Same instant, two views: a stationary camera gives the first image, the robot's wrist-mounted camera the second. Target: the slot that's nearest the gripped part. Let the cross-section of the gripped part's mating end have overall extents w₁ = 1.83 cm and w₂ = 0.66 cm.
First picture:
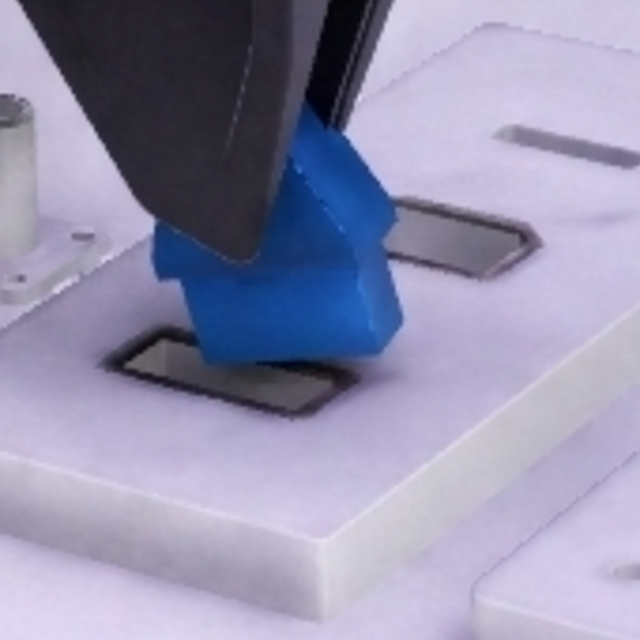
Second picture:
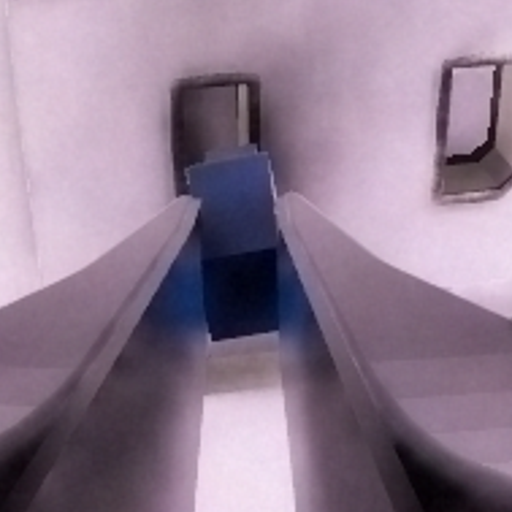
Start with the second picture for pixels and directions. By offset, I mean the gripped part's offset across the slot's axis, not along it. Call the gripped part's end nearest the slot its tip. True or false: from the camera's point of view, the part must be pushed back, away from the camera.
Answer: False
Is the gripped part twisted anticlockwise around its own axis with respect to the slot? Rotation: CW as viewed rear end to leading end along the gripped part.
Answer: yes
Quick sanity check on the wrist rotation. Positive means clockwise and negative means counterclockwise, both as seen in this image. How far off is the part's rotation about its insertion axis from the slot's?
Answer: -8.6°
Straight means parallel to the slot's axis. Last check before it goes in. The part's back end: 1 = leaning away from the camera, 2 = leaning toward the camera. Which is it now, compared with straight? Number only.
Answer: 2
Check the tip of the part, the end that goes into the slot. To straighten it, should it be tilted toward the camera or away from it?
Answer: Toward the camera
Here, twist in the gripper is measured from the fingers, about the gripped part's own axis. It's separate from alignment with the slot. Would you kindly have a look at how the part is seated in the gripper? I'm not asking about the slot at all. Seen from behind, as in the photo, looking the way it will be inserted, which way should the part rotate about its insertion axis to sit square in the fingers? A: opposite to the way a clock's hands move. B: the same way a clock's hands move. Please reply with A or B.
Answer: B
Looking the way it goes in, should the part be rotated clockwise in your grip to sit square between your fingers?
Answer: Yes
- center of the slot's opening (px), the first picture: (227, 371)
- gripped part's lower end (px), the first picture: (304, 342)
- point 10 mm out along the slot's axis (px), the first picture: (226, 273)
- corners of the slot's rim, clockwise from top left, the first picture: (112, 364), (161, 332), (343, 377), (296, 411)
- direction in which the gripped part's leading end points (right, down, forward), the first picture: [0.26, 0.86, 0.44]
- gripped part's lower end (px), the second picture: (243, 213)
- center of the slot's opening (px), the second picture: (217, 157)
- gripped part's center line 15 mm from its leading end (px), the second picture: (244, 256)
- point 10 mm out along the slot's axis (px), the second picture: (228, 195)
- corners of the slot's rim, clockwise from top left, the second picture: (180, 89), (248, 83), (251, 220), (188, 226)
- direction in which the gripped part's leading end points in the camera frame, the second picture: [0.03, -0.21, 0.98]
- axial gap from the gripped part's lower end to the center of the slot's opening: 3.4 mm
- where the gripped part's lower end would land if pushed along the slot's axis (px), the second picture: (239, 200)
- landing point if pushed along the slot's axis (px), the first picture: (304, 376)
